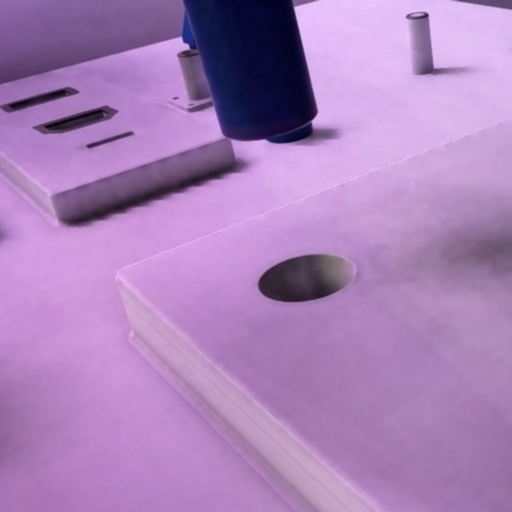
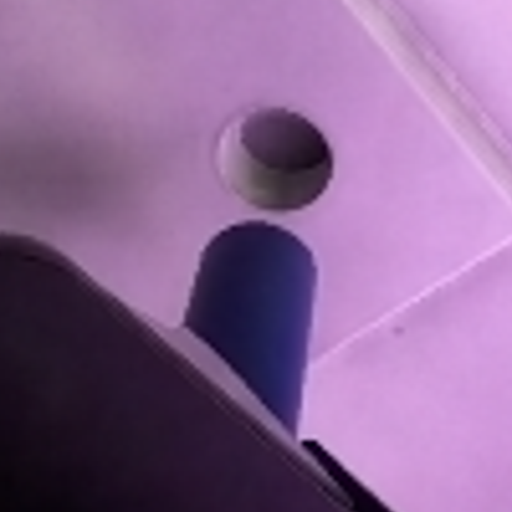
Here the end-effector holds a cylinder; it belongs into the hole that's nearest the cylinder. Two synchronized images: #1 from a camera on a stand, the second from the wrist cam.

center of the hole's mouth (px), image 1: [307, 276]
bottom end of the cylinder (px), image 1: [270, 123]
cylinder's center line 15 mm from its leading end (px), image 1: [246, 29]
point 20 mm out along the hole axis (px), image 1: [285, 168]
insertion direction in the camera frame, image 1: [0.11, 0.84, 0.53]
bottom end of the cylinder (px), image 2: [258, 272]
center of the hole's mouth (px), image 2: [274, 161]
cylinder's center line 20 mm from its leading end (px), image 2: [240, 358]
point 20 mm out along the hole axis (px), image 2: [252, 225]
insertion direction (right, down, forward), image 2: [0.15, -0.36, 0.92]
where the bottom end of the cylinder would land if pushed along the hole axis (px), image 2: [286, 182]
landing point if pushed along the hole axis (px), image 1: [299, 267]

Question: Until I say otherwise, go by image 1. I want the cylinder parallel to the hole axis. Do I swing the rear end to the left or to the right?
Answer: right

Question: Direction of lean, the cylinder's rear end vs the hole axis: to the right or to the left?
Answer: left

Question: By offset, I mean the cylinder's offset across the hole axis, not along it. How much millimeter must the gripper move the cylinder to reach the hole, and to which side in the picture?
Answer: 0.9 mm to the right

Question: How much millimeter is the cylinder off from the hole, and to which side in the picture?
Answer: 0.9 mm to the left

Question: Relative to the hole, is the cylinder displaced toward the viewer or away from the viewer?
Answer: Away from the viewer

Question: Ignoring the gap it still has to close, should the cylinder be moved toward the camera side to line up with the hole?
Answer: Yes
